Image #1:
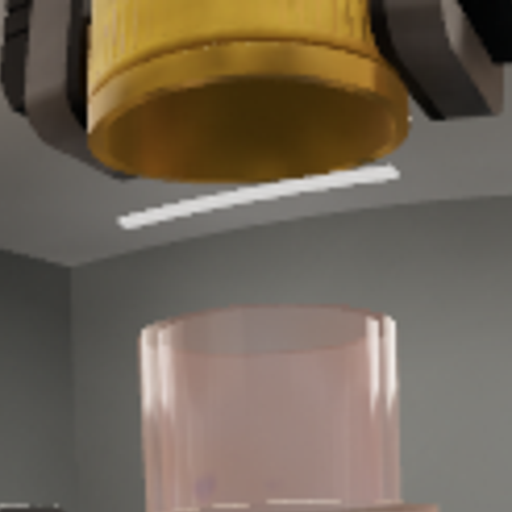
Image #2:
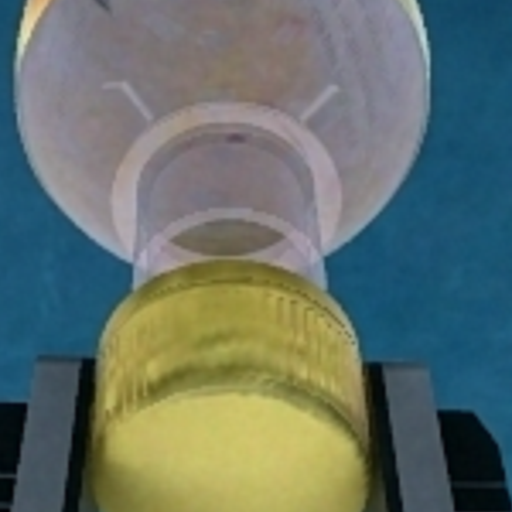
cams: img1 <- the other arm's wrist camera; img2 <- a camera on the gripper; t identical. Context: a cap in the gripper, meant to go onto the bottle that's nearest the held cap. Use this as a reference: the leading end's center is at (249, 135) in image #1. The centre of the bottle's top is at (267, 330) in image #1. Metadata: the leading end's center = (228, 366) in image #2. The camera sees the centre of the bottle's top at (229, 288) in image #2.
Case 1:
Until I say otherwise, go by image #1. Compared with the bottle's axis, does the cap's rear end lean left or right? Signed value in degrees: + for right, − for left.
0

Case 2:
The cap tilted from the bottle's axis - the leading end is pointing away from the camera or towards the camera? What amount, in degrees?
0°

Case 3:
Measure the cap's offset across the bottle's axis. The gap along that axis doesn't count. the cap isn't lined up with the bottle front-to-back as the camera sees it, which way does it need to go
back, away from the camera

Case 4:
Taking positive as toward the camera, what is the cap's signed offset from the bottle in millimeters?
+4.1 mm
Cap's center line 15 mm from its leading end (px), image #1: (247, 15)
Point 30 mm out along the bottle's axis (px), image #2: (232, 447)
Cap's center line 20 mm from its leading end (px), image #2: (231, 487)
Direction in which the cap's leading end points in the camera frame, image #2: [0.02, -0.55, 0.83]
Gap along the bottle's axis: 20.9 mm
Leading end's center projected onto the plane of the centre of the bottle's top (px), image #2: (226, 262)
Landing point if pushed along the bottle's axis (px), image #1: (252, 322)

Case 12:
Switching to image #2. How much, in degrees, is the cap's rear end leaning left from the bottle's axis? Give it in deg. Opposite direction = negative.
0
